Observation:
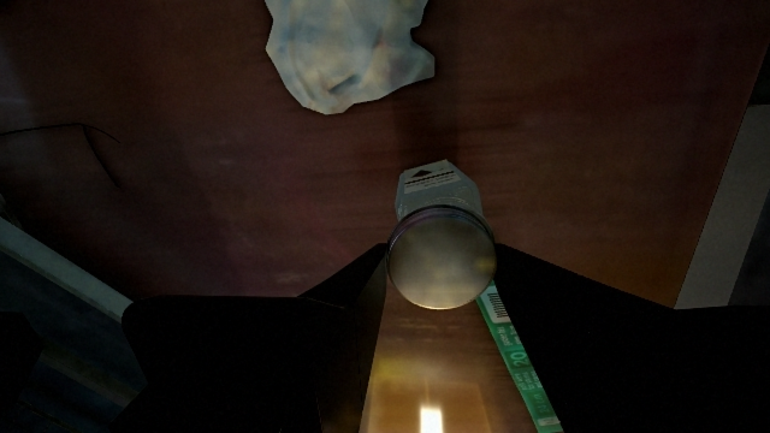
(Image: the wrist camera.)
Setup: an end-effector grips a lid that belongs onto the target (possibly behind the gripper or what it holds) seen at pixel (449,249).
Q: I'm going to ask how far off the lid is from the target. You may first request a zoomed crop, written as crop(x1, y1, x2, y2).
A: crop(320, 170, 530, 380)
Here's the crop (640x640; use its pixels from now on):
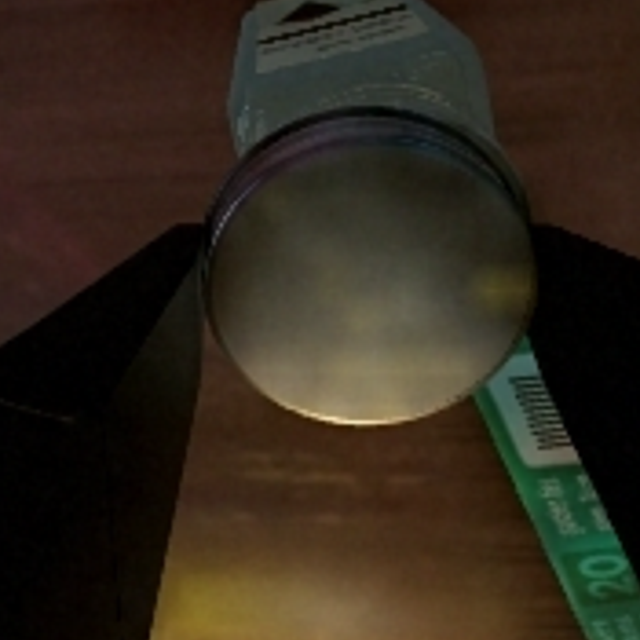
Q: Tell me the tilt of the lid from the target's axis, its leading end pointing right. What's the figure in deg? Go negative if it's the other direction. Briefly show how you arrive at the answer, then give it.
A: Leading end at x=358, y=254
10 mm back along its center line: x=367, y=292
If it were straight, that would be at x=366, y=292
The difference has a component of 0.1 px right
At about 7.84 px/mm, that's 0.1 / 7.84 = 0.0 mm
Its back end leans asin(0.0 / 10) = 0° that way
=> 0
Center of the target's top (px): x=393, y=243
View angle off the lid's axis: 30 deg
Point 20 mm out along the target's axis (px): x=420, y=322
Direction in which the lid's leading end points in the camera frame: [0.08, -0.35, 0.93]
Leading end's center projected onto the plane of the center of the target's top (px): x=356, y=249
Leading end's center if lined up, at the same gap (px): x=395, y=248
